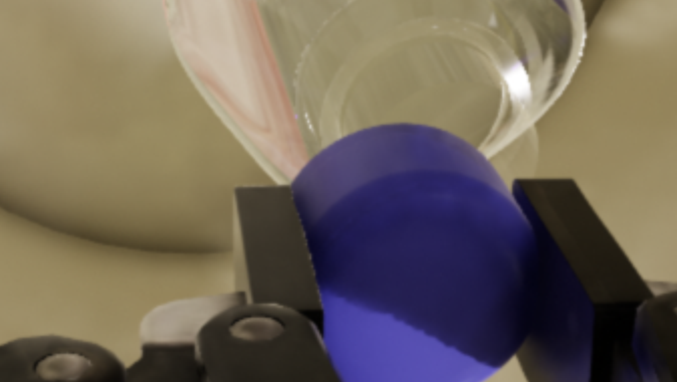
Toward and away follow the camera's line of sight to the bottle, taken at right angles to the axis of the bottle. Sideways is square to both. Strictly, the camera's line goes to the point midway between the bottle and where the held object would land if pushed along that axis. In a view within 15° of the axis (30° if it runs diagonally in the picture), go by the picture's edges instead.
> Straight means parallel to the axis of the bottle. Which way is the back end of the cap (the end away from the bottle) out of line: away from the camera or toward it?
Toward it
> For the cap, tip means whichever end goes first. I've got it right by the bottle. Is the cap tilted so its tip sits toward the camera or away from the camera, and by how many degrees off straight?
Tip away from the camera, 8°
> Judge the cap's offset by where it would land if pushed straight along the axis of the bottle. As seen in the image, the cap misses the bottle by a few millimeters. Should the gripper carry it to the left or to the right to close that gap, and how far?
To the right, 10.9 mm
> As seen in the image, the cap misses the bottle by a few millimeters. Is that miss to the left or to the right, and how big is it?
To the left, 10.9 mm
